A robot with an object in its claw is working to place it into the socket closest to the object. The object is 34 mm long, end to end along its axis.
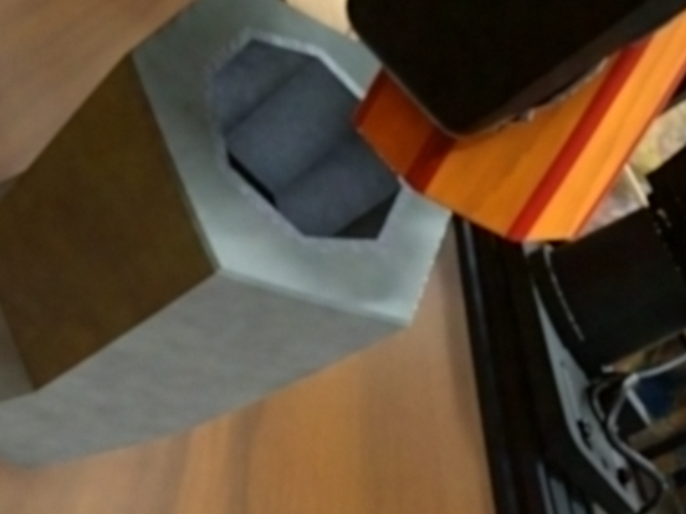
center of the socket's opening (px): [311, 137]
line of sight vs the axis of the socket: 51°
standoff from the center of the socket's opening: 15 mm
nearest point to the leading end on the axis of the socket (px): [414, 55]
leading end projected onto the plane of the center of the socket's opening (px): [353, 240]
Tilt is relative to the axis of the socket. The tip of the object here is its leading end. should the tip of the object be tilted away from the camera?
yes
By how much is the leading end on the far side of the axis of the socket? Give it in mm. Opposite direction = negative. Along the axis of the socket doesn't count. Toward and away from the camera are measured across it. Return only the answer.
-4
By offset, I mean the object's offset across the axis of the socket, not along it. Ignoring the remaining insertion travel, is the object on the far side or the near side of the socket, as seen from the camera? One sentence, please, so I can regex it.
It is on the near side.
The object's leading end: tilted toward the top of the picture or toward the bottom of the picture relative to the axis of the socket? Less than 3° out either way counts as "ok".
down
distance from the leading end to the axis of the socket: 11 mm
